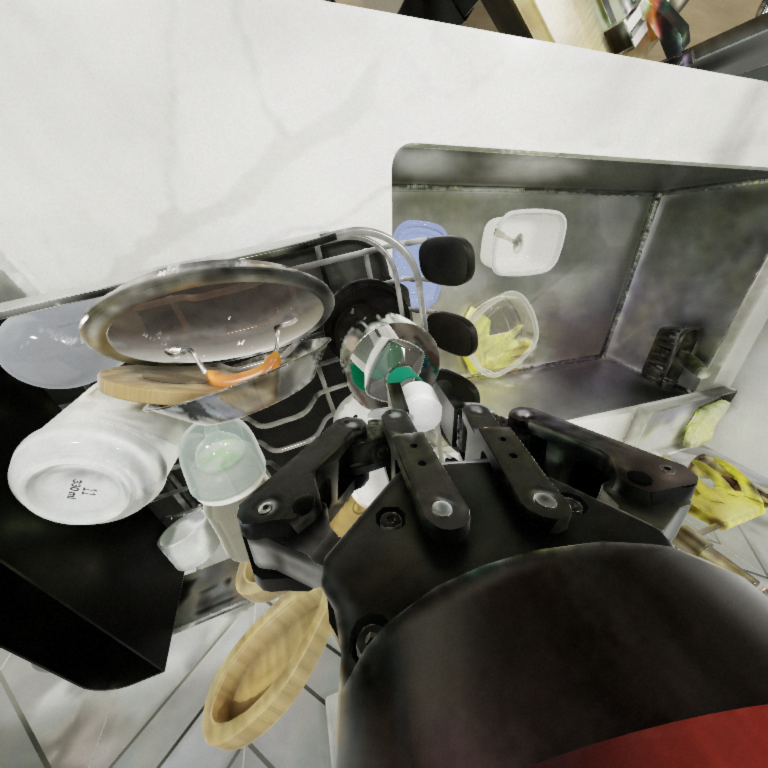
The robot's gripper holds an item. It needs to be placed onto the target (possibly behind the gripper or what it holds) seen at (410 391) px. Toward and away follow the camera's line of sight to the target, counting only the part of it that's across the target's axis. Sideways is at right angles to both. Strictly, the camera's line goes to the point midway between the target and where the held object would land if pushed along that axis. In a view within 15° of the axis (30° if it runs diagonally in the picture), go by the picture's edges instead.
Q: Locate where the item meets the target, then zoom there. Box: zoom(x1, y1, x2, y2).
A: zoom(370, 350, 470, 450)
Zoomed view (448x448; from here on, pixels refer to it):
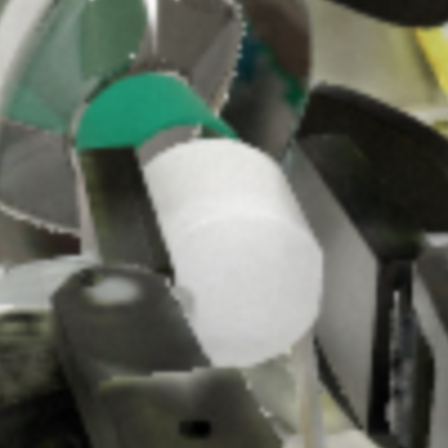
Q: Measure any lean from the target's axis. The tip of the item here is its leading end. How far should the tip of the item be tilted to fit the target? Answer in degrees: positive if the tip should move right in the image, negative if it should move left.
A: -9°
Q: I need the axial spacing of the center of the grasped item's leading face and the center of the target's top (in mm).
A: 6.5 mm
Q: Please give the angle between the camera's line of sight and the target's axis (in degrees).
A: 36°
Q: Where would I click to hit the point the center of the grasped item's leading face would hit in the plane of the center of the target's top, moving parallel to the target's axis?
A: [186, 194]
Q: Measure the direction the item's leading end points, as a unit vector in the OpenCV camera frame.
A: [-0.10, -0.47, 0.88]
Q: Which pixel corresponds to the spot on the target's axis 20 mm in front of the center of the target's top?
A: [240, 261]
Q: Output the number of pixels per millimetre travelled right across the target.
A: 7.4
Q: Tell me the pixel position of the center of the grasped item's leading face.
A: [204, 217]
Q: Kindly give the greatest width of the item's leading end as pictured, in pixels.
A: 178 px
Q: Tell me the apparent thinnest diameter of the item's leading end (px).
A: 148 px
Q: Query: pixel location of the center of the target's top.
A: [181, 186]
